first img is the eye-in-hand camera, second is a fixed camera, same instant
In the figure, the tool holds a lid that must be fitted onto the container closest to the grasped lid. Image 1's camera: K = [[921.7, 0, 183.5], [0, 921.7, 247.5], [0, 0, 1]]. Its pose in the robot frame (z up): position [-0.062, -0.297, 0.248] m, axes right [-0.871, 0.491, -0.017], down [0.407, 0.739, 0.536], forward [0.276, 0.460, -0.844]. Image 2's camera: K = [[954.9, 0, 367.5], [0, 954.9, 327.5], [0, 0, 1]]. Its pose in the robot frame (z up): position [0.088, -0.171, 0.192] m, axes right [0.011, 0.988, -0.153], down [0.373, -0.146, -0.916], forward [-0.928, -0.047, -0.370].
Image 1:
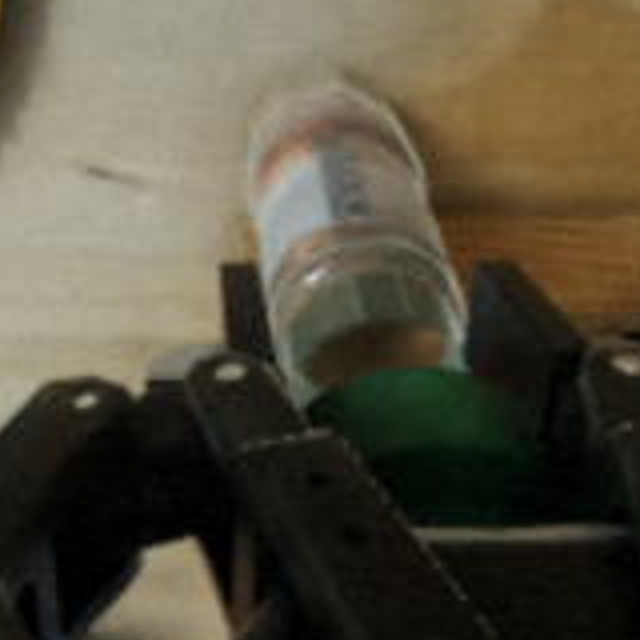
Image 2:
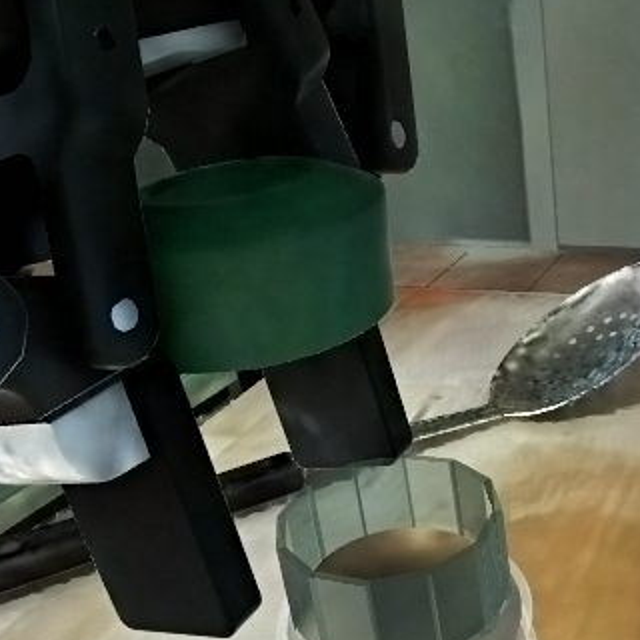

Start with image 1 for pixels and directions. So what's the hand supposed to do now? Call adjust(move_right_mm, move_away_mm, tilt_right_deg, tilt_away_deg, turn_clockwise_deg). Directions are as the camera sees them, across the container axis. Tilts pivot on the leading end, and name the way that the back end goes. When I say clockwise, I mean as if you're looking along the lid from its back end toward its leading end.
adjust(0.0, 14.0, 0, -1, 0)
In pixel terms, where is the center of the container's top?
[381, 386]
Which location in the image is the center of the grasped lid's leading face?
[400, 465]
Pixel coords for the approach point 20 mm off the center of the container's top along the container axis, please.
[400, 463]
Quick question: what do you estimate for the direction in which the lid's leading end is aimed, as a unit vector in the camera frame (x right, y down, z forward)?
[0.01, -0.55, 0.84]
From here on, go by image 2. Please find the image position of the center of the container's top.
[386, 513]
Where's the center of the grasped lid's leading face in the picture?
[256, 314]
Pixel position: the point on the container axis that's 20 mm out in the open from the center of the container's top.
[366, 394]
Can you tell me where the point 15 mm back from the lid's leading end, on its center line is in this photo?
[236, 211]
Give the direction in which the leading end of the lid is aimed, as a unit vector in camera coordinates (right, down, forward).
[0.14, 0.92, 0.37]
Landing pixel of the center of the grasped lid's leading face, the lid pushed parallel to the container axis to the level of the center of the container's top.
[298, 514]
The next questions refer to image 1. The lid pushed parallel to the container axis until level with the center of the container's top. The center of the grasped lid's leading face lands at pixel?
[367, 330]
